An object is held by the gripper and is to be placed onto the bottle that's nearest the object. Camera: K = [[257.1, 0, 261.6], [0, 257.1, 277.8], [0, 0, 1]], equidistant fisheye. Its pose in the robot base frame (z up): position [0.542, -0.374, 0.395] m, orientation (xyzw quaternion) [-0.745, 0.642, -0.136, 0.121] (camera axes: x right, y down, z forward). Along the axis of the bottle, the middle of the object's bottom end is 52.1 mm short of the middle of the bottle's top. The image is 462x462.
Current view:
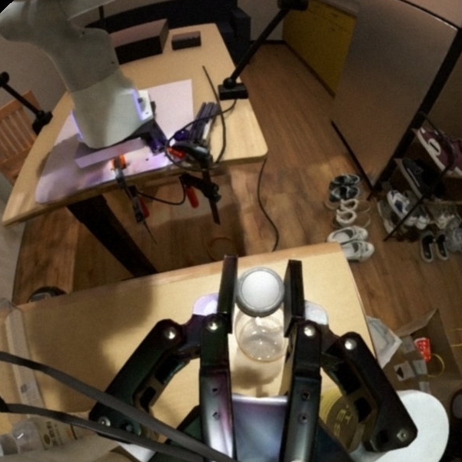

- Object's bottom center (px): (259, 292)
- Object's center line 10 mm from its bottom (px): (260, 289)
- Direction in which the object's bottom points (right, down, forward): [-0.07, 0.21, 0.97]
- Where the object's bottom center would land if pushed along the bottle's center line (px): (256, 312)
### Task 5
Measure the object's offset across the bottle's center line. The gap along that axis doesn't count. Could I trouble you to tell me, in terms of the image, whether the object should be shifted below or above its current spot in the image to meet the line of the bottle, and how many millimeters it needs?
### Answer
Below, 1.6 mm
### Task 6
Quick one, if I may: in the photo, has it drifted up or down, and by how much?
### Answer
Up, 1.6 mm
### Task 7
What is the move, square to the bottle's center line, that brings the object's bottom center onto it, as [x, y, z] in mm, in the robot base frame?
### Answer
[-0.1, -11.6, 0.0]
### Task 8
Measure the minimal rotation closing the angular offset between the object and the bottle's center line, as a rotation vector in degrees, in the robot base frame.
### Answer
[-2, 8, 0]
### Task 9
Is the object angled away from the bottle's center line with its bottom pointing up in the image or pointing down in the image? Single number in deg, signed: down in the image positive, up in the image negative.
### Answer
-8
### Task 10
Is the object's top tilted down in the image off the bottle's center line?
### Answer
Yes
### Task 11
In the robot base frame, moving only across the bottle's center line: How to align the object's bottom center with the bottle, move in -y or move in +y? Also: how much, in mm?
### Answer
-y, 11.6 mm
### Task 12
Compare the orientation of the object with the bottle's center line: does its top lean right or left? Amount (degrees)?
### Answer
Right, 1°
